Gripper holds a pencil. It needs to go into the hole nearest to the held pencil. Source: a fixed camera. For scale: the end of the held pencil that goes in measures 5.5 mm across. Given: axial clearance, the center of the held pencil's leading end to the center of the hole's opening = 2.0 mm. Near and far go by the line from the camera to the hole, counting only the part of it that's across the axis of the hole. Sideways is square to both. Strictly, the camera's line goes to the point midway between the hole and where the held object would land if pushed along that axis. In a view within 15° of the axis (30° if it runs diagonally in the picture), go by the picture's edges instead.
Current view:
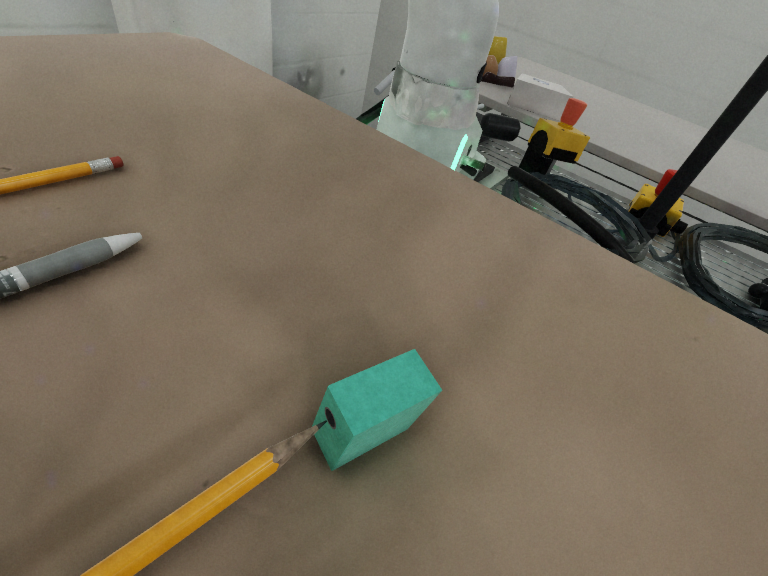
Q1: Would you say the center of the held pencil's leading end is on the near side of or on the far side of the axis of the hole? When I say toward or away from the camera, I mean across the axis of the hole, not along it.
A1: Near side
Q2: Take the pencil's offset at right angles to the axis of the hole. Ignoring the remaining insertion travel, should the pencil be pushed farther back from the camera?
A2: Yes.
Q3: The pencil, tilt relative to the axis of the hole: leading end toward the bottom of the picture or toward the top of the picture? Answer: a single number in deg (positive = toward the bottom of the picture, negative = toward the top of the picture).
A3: -9.4
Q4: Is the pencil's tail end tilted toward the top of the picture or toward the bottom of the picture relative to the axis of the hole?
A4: Down
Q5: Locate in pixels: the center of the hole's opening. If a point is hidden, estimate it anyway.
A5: (330, 418)
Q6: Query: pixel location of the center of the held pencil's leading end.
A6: (326, 420)
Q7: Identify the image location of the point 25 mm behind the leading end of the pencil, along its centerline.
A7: (256, 470)
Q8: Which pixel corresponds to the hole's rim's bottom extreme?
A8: (333, 427)
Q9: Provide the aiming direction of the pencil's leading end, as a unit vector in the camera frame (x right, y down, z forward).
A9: [0.73, -0.38, 0.56]
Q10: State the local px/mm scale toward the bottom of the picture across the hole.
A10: 3.1
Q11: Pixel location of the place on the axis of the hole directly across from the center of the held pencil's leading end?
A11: (324, 420)
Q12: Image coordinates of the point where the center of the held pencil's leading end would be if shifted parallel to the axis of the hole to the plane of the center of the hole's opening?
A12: (332, 418)
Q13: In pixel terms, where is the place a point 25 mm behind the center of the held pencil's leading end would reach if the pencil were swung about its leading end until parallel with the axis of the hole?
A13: (250, 457)
